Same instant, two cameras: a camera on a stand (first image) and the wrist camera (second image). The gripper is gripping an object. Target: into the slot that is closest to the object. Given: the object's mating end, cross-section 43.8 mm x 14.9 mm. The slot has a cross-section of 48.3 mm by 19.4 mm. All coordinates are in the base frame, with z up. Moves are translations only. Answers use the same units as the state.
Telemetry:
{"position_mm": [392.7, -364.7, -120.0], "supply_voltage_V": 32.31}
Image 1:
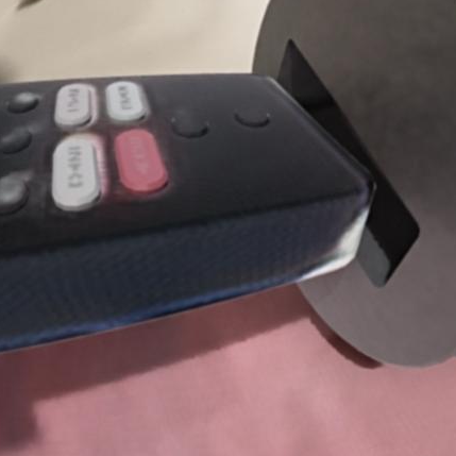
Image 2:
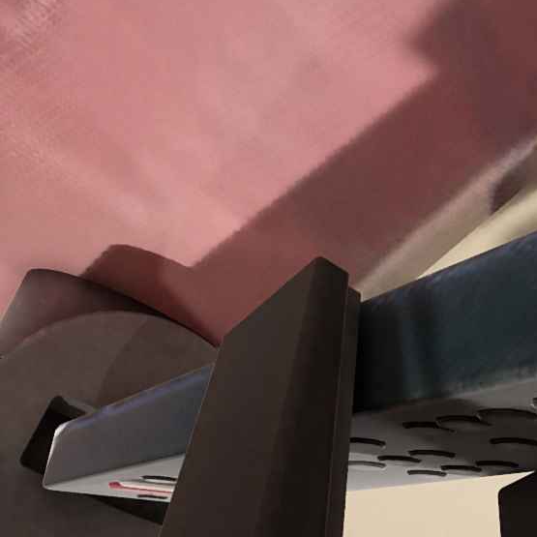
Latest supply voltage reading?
32.31 V
